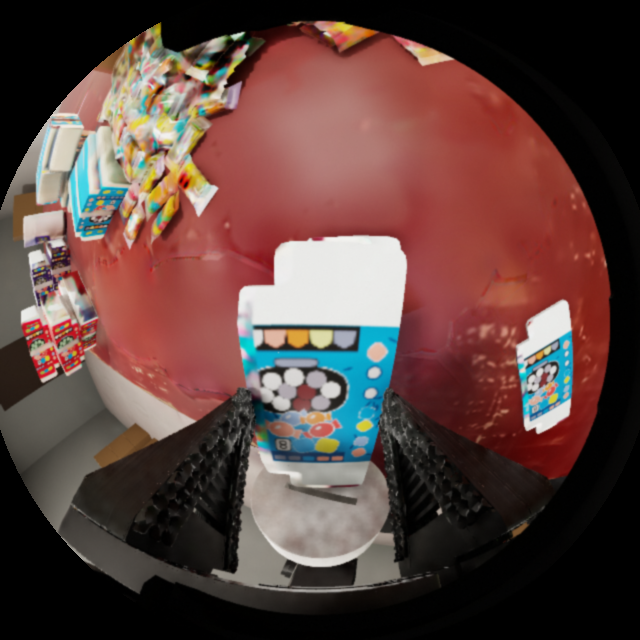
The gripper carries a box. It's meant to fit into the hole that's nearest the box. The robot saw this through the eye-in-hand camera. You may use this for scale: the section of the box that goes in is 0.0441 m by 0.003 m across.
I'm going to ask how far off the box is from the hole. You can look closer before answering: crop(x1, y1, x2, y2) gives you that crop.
crop(170, 180, 520, 530)
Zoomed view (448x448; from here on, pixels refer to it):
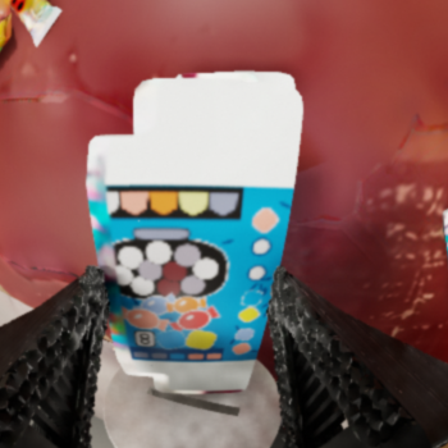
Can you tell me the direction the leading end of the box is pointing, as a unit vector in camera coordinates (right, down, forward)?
[-0.03, 0.94, 0.33]
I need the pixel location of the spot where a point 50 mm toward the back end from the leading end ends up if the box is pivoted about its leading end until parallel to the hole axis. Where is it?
[201, 328]
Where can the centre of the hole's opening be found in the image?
[192, 402]
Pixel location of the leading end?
[201, 391]
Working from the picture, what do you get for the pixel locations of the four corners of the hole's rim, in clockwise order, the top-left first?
[150, 385], [240, 407], [238, 416], [146, 393]
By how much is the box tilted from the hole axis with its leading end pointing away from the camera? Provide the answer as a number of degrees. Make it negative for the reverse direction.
-0.8
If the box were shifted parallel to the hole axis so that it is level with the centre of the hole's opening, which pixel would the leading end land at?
[201, 393]
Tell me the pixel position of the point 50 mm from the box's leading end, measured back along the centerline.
[206, 326]
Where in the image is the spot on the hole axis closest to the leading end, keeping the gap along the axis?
[192, 399]
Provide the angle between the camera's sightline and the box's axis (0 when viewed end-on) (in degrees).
30.2 degrees
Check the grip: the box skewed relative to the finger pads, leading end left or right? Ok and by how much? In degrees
left, 0.2 degrees
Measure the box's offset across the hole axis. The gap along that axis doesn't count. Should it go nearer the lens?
Yes
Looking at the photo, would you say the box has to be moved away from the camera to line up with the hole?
No
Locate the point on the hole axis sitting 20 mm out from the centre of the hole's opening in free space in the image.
[191, 382]
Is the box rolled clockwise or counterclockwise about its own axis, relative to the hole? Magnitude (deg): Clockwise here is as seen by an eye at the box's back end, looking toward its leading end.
counterclockwise, 18.1 degrees
